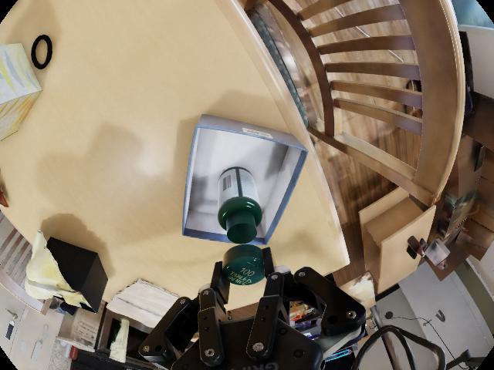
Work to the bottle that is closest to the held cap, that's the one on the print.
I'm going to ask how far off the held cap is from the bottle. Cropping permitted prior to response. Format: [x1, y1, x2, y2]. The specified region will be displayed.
[190, 200, 290, 300]
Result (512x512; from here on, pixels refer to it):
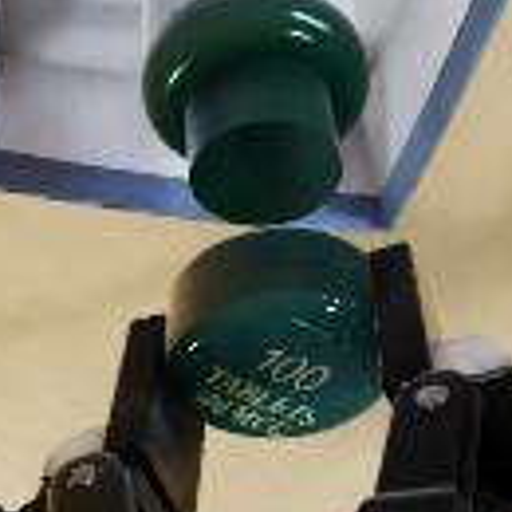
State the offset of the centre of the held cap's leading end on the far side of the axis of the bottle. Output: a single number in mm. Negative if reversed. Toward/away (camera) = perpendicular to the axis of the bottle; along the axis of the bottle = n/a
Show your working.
Leading end at [277, 302], bottle at [266, 176]
Gap along the axis ≈ 30.3 mm
Pushed straight on, it lands at [263, 182]
Its miss has a component of 5.8 px to the far side
Scale that way ≈ 3.39 px/mm
Offset = 5.8 / 3.39 = 1.7 mm
Answer: 1.7
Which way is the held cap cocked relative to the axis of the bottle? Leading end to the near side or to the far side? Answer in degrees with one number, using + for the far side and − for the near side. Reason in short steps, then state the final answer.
If it were straight, the held cap would be seen about 54° from end-on
It's seen about 48° from end-on
Its back end leans 54 - 48 = 6° to the near side, so its leading end points to the far side
Answer: 6
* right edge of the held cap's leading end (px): [385, 289]
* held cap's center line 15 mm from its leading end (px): [283, 366]
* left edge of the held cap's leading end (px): [168, 312]
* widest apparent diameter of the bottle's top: 155 px
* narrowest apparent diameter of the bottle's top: 106 px
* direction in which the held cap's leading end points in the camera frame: [-0.09, -0.46, 0.89]
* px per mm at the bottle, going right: 5.0
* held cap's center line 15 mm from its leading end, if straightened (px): [285, 370]
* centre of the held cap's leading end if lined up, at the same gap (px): [280, 296]
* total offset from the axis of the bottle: 1.9 mm
